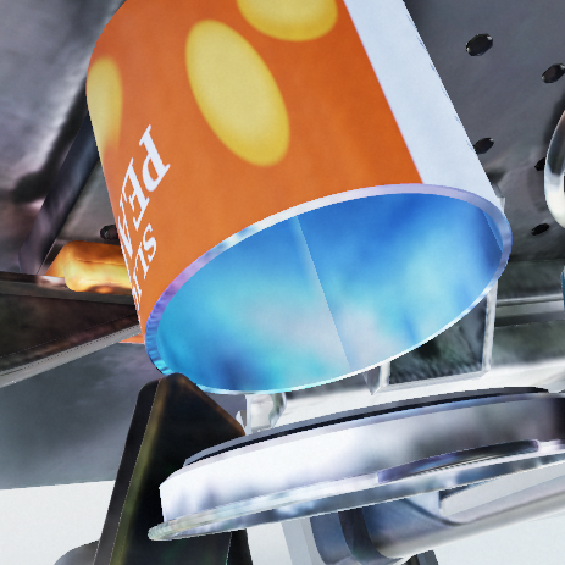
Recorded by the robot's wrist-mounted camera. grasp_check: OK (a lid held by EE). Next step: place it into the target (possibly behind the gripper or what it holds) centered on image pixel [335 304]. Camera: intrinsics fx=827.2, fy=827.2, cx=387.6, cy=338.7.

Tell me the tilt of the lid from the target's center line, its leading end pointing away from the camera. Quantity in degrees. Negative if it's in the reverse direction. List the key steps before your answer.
Leading end at [369, 432]
10 mm back along its center line: [382, 501]
If it were straight, that would be at [391, 497]
The difference has a component of 3.3 px farther from the camera
At about 1.67 px/mm, that's 3.3 / 1.67 = 2.0 mm
Its rear end leans asin(2.0 / 10) = 12° that way, so its leading end points closer to the camera
Answer: -12
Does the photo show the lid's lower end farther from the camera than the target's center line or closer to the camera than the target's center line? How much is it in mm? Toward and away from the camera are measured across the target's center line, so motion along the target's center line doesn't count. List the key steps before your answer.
Leading end at [369, 432], target at [335, 304]
Gap along the axis ≈ 27.6 mm
Pushed straight in, it lands at [316, 273]
Its miss has a component of 35.9 px closer to the camera
Scale that way ≈ 2.9 px/mm
Offset = 35.9 / 2.9 = 12.4 mm
Answer: 12.4 mm closer
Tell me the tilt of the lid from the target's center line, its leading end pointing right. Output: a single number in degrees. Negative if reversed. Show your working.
Leading end at [369, 432]
10 mm back along its center line: [382, 501]
If it were straight, that would be at [391, 497]
The difference has a component of 9.3 px left
At about 7.15 px/mm, that's 9.3 / 7.15 = 1.3 mm
Its rear end leans asin(1.3 / 10) = 7° that way, so its leading end points right
Answer: 7
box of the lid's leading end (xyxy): [183, 386, 549, 470]
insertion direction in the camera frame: [-0.31, -0.86, 0.40]
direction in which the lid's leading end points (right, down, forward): [-0.20, -0.96, 0.22]
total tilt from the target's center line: 14 degrees
